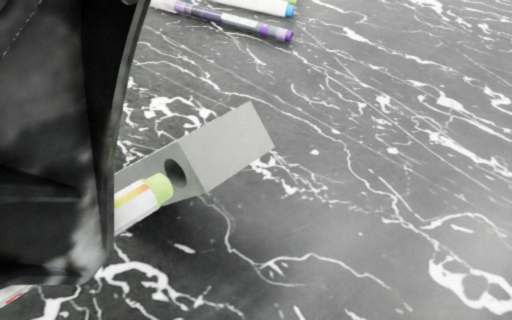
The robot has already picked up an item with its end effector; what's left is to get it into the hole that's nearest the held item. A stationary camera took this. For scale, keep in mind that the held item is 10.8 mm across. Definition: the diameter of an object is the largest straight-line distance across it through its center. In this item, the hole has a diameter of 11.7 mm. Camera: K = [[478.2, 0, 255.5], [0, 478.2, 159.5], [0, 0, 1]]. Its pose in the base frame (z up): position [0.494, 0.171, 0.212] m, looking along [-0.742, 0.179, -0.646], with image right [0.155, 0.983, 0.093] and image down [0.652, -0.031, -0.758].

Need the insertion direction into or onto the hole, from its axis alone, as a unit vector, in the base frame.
[-0.64, 0.77, 0.00]
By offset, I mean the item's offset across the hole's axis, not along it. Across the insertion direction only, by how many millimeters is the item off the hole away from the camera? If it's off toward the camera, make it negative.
-7.6 mm
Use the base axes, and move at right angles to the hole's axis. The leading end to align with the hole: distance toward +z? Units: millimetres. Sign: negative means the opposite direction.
-5.0
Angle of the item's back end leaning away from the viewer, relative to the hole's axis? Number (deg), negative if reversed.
0
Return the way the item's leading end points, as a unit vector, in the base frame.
[-0.64, 0.77, -0.01]
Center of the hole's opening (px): x=175, y=173
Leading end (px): x=164, y=184
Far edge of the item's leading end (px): x=159, y=188
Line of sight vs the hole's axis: 61°
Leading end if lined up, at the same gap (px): x=153, y=186
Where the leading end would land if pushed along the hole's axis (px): x=186, y=171
